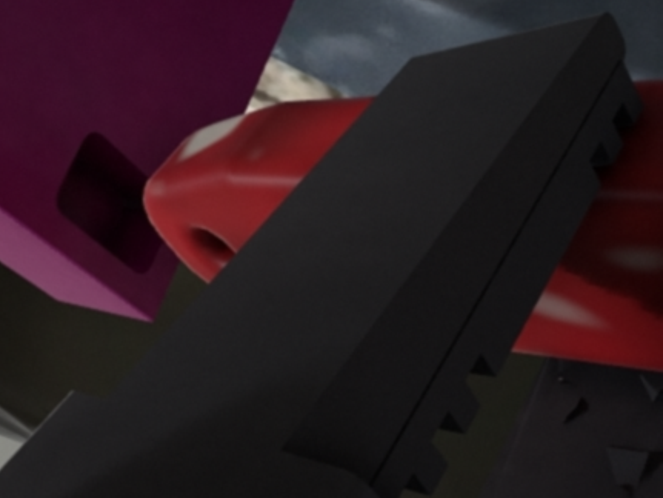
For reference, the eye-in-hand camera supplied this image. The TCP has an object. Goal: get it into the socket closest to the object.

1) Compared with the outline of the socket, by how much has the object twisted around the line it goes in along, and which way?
Clockwise, 14°.
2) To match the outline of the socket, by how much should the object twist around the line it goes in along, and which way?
Anticlockwise, 14°.
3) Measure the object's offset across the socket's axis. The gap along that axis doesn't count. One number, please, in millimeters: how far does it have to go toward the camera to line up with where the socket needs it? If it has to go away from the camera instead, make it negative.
-1.9 mm
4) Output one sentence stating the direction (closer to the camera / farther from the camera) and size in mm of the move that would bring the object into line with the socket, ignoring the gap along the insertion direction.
Move it 1.9 mm farther from the camera.
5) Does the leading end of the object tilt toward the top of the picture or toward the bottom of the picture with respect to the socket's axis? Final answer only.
down
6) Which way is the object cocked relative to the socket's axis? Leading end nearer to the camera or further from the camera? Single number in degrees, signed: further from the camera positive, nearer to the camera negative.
16
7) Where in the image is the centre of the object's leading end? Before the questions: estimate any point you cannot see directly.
(191, 213)
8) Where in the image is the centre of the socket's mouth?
(119, 205)
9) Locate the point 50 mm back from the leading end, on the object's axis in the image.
(503, 224)
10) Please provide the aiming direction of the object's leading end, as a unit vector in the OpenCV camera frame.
[-0.53, -0.02, 0.85]
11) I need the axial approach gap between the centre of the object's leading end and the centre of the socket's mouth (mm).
16.2 mm
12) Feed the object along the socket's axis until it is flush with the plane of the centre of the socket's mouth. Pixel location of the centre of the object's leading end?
(110, 204)
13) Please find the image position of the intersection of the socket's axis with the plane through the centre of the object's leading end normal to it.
(200, 214)
